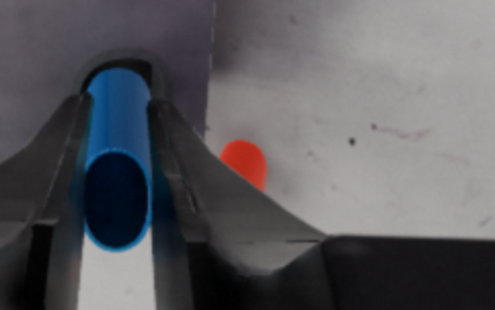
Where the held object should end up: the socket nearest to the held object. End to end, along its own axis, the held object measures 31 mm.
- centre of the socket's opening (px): (121,112)
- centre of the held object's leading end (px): (118,116)
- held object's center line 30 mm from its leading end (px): (115,199)
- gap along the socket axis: 3 mm
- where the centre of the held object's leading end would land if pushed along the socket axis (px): (116,107)
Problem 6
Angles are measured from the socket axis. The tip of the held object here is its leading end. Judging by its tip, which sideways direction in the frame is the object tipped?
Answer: Right
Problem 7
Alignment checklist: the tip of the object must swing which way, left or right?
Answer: left
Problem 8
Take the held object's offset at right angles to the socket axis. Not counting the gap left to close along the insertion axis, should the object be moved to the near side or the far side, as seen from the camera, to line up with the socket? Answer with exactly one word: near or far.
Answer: far
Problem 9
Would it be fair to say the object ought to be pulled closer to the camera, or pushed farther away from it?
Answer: pushed
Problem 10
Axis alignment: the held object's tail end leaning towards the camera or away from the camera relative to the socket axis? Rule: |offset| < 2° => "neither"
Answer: towards
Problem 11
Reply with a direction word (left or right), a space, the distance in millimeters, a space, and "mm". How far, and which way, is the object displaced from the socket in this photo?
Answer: left 1 mm
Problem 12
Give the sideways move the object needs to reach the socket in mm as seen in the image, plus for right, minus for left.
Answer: +1 mm
